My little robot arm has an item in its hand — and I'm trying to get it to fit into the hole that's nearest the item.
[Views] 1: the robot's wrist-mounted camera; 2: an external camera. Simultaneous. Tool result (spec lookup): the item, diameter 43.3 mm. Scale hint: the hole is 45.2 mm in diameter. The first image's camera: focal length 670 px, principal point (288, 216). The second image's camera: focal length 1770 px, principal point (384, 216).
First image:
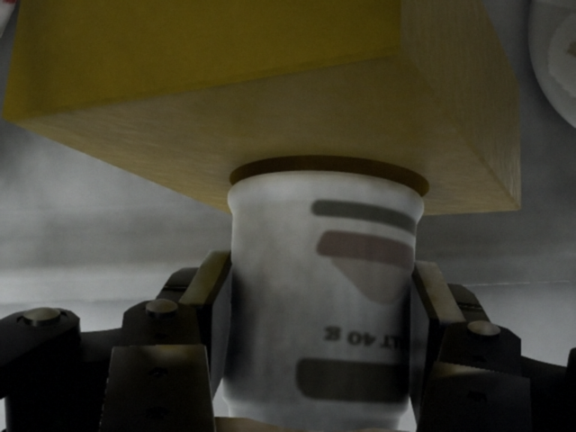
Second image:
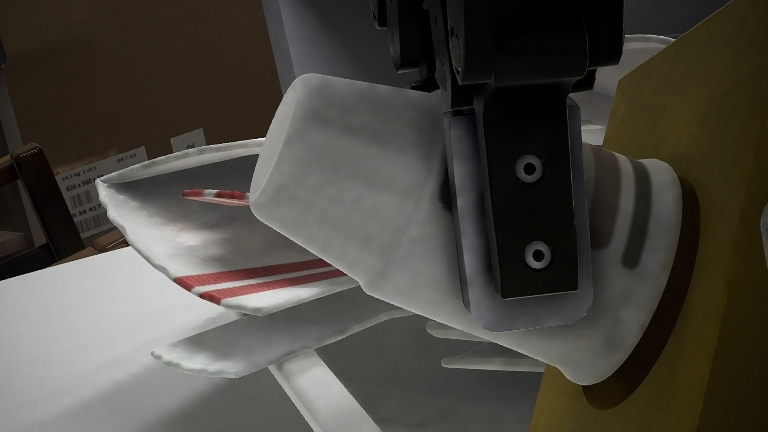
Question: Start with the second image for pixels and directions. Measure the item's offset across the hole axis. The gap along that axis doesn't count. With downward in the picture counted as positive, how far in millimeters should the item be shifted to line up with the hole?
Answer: +2.3 mm
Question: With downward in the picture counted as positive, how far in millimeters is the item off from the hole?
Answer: -2.3 mm
